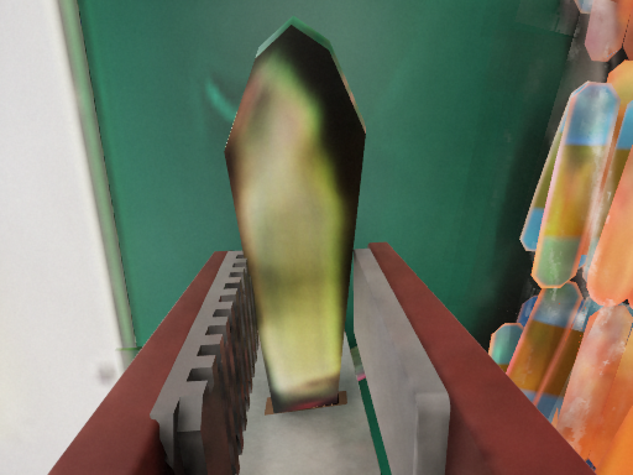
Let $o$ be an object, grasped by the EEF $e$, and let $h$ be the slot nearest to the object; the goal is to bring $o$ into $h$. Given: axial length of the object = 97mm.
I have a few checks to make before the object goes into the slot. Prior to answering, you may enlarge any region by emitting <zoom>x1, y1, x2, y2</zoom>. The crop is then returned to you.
<zoom>150, 135, 490, 475</zoom>
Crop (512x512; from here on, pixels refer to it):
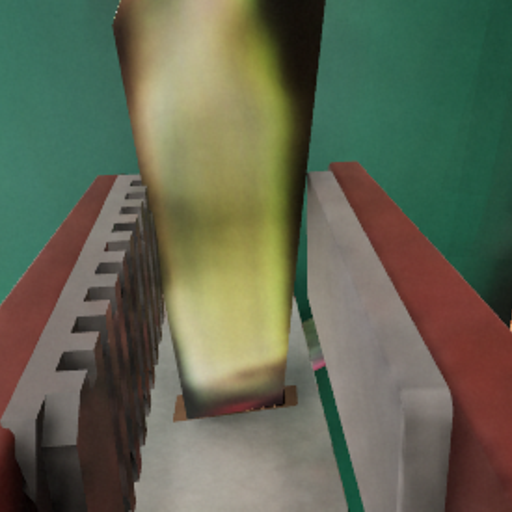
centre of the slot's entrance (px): (236, 403)
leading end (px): (235, 403)
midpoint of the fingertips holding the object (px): (232, 240)
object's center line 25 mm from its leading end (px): (231, 331)
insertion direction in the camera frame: [0.04, 0.93, 0.36]
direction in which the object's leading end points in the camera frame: [0.01, 0.74, 0.67]
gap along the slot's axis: 3.7 mm
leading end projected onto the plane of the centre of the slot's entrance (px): (236, 418)
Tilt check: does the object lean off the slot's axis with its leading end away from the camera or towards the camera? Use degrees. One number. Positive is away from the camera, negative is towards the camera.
21
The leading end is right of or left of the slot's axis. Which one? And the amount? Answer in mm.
0.2 mm left
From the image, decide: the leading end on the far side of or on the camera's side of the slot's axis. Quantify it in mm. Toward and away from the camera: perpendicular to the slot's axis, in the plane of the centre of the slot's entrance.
3.9 mm to the camera's side
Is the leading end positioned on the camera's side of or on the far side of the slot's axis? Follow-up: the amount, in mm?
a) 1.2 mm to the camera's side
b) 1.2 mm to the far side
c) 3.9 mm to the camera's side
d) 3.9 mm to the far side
c
